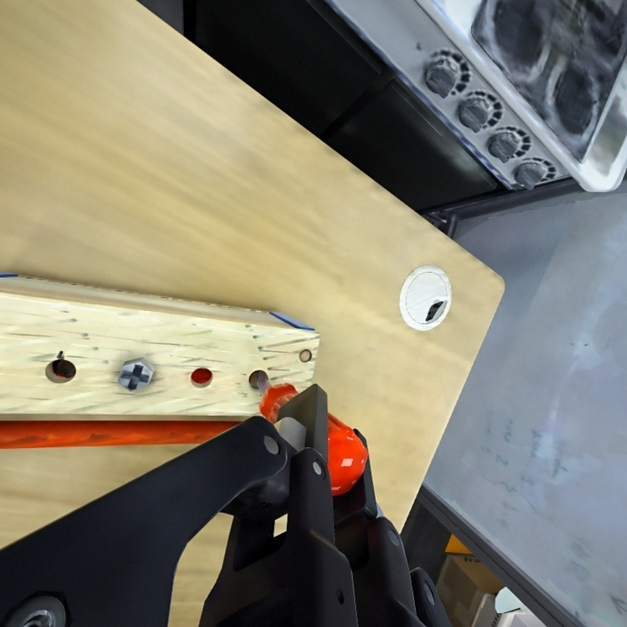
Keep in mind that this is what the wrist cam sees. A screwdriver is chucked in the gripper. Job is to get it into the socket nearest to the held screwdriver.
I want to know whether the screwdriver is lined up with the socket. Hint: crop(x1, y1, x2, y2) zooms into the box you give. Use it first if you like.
crop(220, 330, 320, 430)
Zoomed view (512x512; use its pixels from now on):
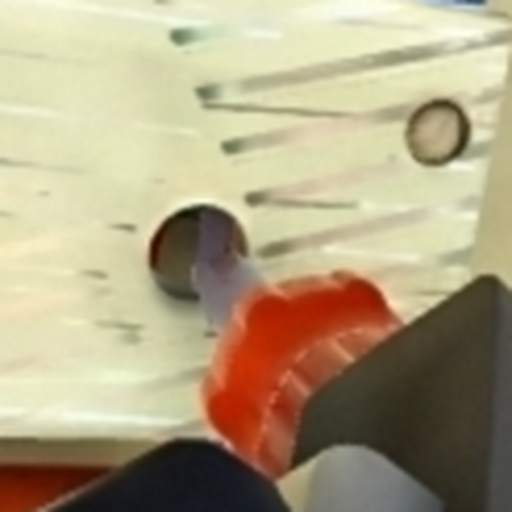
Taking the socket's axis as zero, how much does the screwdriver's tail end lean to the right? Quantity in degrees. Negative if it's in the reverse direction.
0
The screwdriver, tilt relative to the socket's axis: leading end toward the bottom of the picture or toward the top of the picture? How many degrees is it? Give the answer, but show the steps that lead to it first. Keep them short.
Leading end at (209, 271)
50 mm back along its center line: (297, 363)
If it were straight, that would be at (301, 417)
The difference has a component of 52.9 px toward the top of the picture
At about 7.98 px/mm, that's 52.9 / 7.98 = 6.6 mm
Its tail end leans asin(6.6 / 50) = 8° that way, so its leading end points toward the bottom of the picture
Answer: 8° down
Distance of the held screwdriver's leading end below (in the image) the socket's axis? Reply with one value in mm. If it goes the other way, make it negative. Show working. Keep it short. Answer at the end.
Leading end at (209, 271), socket at (198, 253)
Gap along the axis ≈ 1.4 mm
Pushed straight in, it lands at (207, 267)
Its miss has a component of 16.0 px toward the bottom of the picture
Scale that way ≈ 6.44 px/mm
Offset = 16.0 / 6.44 = 2.5 mm
Answer: 2.5
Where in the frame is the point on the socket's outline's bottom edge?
(199, 300)
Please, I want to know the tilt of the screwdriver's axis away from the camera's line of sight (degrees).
17
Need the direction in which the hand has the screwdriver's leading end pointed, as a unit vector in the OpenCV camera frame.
[-0.37, -0.01, 0.93]
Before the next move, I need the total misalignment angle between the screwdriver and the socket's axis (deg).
8
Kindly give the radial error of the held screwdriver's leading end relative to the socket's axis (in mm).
2.8
